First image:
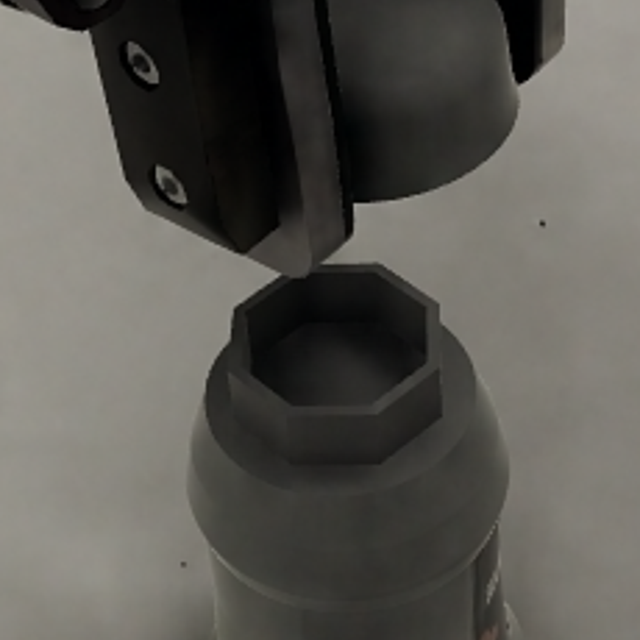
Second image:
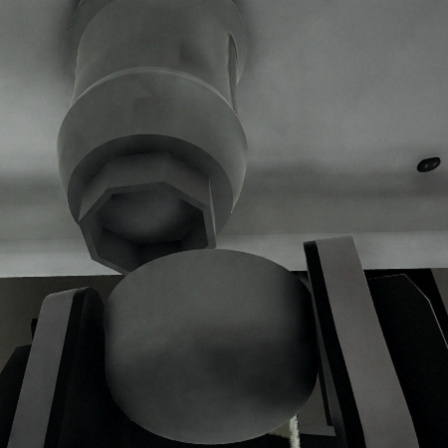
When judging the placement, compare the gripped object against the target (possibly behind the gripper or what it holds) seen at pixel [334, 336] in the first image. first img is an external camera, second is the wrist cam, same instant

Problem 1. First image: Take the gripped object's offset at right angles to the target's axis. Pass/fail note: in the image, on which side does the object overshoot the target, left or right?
Right

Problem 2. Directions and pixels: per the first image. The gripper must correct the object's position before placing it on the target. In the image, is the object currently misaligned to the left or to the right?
To the right

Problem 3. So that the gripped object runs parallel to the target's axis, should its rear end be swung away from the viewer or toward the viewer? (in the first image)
Toward

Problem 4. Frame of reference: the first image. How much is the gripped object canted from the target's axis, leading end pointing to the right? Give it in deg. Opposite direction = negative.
2

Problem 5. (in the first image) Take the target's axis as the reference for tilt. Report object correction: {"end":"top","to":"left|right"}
{"end":"top","to":"right"}

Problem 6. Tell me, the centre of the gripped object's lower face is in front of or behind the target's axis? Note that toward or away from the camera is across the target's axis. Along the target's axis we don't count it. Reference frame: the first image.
Behind

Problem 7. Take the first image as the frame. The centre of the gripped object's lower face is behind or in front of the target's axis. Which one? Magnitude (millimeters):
Behind, 10 mm
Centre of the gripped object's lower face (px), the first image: [369, 106]
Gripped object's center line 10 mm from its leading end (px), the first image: [361, 28]
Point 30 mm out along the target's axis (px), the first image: [315, 128]
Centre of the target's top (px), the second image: [148, 234]
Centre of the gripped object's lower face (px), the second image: [209, 326]
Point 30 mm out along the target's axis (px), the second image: [141, 378]
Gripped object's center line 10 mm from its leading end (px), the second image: [211, 383]
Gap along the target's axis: 24 mm
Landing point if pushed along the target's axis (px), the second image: [205, 213]
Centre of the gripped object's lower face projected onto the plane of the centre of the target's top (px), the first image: [380, 272]
